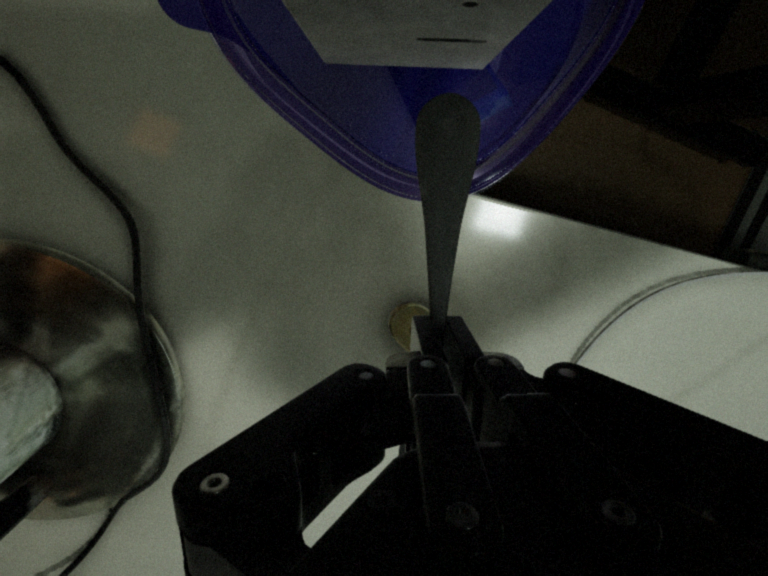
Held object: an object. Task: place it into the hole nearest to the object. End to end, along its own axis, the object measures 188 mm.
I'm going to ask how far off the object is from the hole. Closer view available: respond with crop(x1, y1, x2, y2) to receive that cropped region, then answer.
crop(260, 10, 630, 380)
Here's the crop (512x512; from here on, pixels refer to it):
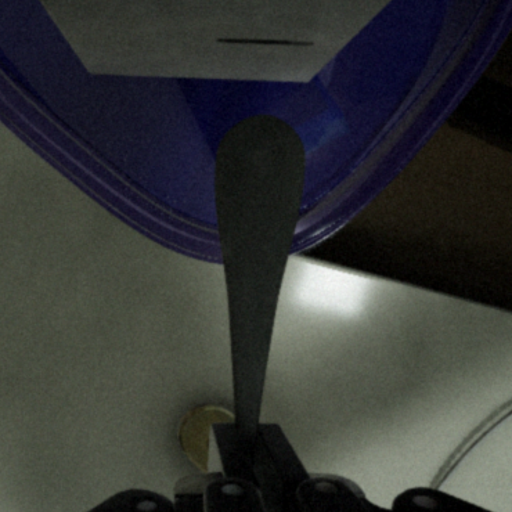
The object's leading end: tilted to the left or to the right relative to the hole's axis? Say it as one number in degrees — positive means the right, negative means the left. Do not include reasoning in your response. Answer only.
-1.3
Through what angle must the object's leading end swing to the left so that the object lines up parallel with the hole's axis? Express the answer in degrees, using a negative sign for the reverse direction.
-1.3
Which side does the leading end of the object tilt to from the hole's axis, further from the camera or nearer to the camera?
further
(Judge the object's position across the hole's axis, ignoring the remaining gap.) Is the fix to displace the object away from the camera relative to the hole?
Yes
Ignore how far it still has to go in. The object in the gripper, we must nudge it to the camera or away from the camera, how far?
Away from the camera, 5.4 mm.
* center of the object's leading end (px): (263, 114)
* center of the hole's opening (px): (265, 41)
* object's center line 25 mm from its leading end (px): (257, 222)
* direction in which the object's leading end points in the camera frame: [0.02, -0.97, -0.25]
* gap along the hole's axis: 16.9 mm
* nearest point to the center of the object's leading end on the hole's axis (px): (259, 117)
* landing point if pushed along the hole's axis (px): (268, 35)
